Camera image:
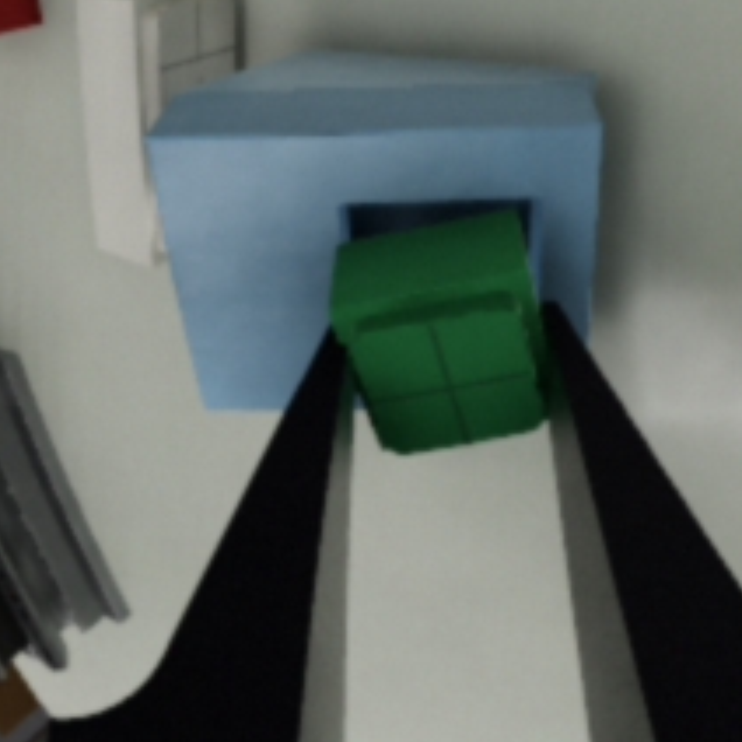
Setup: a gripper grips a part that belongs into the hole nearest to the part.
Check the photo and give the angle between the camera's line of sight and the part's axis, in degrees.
35.5°
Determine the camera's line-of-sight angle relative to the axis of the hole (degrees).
34.7°
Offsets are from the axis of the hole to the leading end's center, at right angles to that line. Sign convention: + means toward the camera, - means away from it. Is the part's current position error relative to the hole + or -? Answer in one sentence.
The error is -.
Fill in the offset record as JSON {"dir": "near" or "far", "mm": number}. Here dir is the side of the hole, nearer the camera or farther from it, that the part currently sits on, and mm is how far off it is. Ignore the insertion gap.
{"dir": "far", "mm": 2}
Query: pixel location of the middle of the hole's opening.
(442, 285)
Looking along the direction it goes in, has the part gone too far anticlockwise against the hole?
Yes
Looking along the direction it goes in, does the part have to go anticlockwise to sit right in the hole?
No
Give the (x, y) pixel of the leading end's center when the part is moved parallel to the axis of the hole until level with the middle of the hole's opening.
(445, 293)
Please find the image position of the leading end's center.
(445, 300)
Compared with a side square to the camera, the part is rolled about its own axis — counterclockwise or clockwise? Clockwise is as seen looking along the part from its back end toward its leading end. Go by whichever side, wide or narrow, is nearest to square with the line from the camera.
counterclockwise
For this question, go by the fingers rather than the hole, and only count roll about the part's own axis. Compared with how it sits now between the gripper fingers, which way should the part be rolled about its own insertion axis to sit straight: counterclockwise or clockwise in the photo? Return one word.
clockwise
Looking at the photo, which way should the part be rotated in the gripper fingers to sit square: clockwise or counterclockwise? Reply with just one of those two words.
clockwise
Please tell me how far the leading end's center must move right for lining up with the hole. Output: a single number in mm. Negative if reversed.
0
